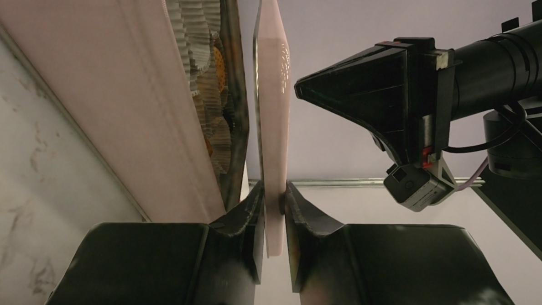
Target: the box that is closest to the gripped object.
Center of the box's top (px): x=233, y=97
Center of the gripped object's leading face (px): x=264, y=127
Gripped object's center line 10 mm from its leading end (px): x=274, y=127
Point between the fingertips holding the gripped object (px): x=273, y=178
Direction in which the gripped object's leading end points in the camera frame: [-1.00, 0.02, 0.01]
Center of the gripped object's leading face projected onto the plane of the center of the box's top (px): x=236, y=127
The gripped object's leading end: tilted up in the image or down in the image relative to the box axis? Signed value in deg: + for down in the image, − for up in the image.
1
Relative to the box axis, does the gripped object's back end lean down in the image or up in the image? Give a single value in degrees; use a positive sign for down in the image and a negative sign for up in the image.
-1
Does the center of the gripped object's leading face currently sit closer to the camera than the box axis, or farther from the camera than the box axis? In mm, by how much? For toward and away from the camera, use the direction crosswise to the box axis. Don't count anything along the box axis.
Hard to tell from this view: probably between 3.0 mm closer and 16.0 mm farther. A closer look or another angle would help.
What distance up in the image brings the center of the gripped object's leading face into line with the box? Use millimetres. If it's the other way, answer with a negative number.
26.8
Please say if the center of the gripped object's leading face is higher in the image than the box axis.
No
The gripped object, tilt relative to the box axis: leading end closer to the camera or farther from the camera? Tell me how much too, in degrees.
Closer, 1°
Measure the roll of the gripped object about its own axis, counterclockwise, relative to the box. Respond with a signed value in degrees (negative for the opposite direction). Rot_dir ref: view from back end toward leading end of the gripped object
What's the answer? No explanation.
1
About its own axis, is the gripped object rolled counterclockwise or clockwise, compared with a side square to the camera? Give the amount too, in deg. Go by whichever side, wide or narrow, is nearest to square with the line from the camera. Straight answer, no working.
Counterclockwise, 34°
